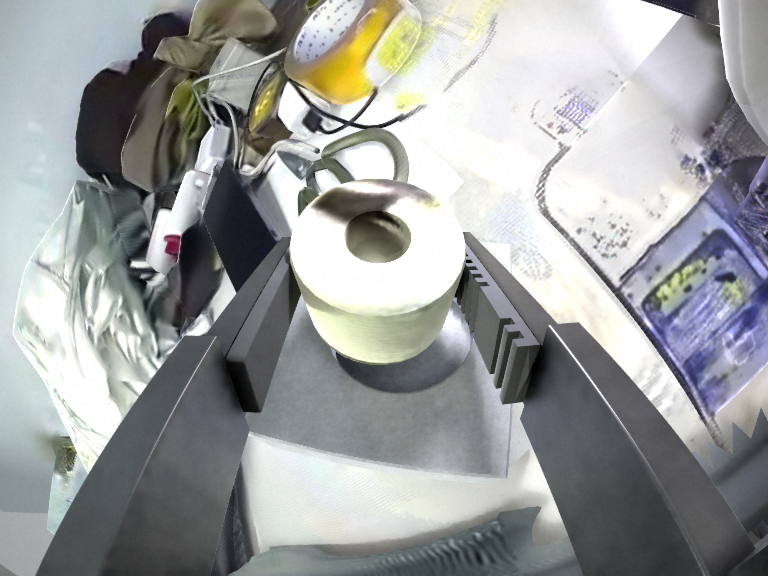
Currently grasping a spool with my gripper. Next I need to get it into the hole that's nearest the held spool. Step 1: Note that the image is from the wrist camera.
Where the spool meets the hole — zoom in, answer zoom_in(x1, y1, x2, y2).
zoom_in(240, 150, 560, 470)
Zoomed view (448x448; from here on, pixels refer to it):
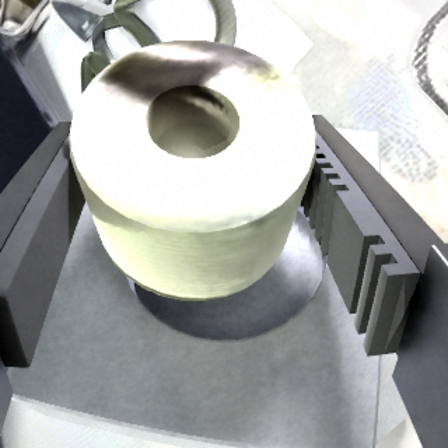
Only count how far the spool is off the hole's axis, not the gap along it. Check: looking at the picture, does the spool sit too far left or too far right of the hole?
Too far left
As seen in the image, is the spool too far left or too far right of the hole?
Too far left
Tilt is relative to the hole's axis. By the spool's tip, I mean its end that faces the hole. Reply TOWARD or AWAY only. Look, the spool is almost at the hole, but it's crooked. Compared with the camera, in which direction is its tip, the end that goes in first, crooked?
AWAY
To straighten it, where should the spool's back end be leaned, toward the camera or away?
It should be leaned away from the camera.
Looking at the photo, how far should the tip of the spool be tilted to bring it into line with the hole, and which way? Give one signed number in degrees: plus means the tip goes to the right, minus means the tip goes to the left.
6°
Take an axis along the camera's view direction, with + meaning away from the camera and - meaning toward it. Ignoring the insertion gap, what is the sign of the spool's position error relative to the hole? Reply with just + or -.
+
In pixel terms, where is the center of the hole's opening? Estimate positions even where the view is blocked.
(224, 239)
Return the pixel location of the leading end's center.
(194, 209)
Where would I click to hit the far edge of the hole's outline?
(209, 158)
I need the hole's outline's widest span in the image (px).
207
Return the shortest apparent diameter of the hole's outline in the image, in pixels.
182
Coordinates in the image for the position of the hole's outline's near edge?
(241, 339)
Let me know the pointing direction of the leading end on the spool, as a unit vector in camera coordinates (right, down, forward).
[-0.01, 0.53, 0.85]
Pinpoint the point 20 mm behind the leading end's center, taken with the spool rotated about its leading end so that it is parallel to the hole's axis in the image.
(181, 150)
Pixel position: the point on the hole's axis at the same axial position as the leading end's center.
(222, 226)
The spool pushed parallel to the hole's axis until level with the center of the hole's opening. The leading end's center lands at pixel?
(196, 223)
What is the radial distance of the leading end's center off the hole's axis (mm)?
7.6
